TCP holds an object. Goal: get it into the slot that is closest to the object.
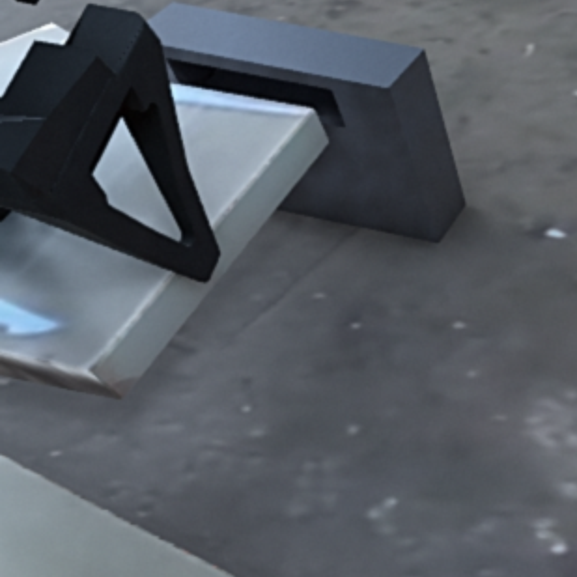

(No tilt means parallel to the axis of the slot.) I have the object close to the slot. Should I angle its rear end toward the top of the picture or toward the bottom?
Top
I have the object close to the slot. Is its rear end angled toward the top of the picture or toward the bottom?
Bottom
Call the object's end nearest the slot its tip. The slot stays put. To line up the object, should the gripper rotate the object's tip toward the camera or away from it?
Rotate the tip 2° away from the camera.
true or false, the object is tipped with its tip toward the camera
true
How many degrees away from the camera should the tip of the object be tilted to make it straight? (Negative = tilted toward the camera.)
2°
